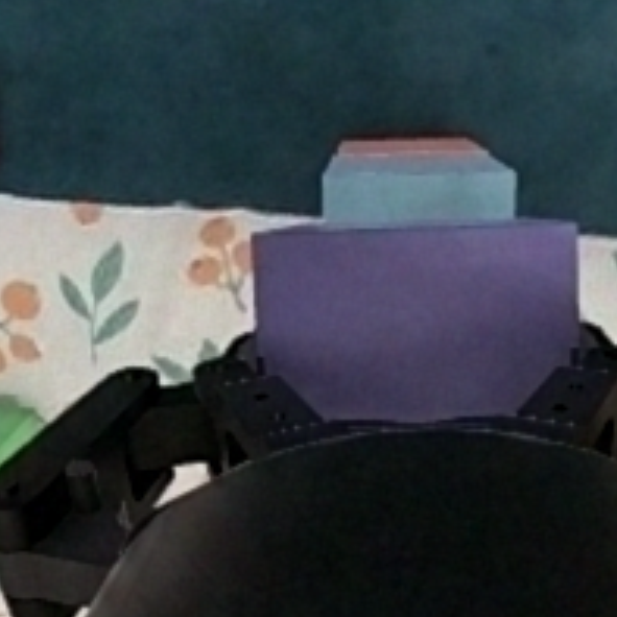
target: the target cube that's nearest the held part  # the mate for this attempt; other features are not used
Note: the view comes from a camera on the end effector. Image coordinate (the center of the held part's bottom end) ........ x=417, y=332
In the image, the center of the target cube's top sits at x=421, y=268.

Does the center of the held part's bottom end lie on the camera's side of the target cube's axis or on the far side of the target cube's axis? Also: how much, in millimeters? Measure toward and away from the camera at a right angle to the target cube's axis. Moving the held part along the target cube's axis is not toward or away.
far side, 8.9 mm
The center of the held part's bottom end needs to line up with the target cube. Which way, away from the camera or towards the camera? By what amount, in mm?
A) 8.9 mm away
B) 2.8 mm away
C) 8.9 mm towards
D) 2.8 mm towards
C
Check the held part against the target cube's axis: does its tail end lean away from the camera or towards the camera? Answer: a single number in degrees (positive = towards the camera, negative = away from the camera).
10.8
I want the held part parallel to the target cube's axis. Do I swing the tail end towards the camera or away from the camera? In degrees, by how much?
away, 10.8°
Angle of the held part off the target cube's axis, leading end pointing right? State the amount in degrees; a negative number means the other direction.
1.6
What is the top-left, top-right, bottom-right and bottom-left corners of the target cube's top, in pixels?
x=321, y=175, x=516, y=170, x=512, y=353, x=330, y=360
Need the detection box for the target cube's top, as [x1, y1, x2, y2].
[321, 170, 516, 360]
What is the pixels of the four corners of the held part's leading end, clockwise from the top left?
x=300, y=223, x=527, y=216, x=530, y=434, x=312, y=441
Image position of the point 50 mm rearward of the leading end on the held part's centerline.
x=417, y=369
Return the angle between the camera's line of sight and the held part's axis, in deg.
10.3°
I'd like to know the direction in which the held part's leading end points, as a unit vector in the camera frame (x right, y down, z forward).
[0.01, -0.03, 1.00]
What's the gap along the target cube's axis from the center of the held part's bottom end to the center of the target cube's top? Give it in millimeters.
Can't tell exactly at this size: probably 27 to 54 mm. A closer look would settle it.
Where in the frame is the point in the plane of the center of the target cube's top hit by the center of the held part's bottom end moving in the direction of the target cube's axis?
x=410, y=294
